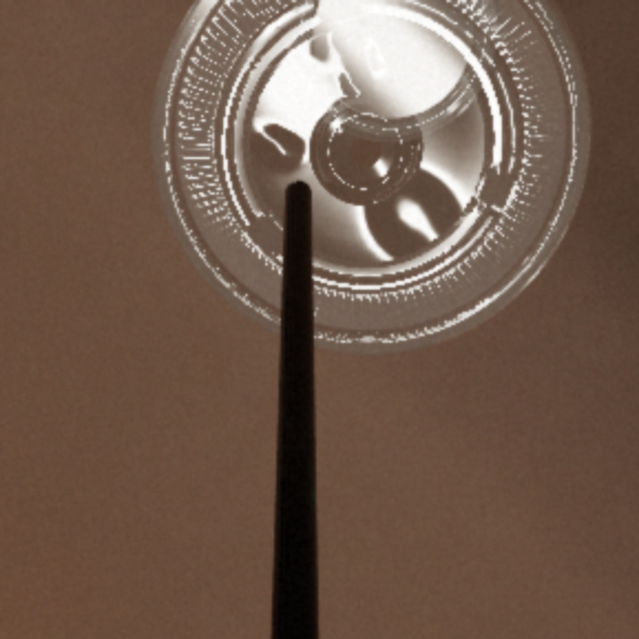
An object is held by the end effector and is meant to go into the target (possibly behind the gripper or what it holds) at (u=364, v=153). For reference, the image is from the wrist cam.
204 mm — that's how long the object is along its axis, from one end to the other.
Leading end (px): [298, 193]
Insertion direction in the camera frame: [0.14, -0.51, 0.85]
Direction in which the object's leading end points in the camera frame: [0.04, -0.57, 0.82]
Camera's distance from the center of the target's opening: 30.9 cm
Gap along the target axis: 26 mm
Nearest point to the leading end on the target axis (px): [357, 186]
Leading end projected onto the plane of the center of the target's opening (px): [310, 160]
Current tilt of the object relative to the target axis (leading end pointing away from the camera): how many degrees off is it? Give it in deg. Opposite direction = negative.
-2
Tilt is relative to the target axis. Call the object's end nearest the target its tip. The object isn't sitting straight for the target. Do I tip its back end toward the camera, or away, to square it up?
Toward
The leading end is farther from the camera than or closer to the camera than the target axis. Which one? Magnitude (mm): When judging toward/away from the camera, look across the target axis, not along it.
Farther, 5 mm
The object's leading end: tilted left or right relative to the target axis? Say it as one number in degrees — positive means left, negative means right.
+7
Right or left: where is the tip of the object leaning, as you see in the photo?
left
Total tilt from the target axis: 7°
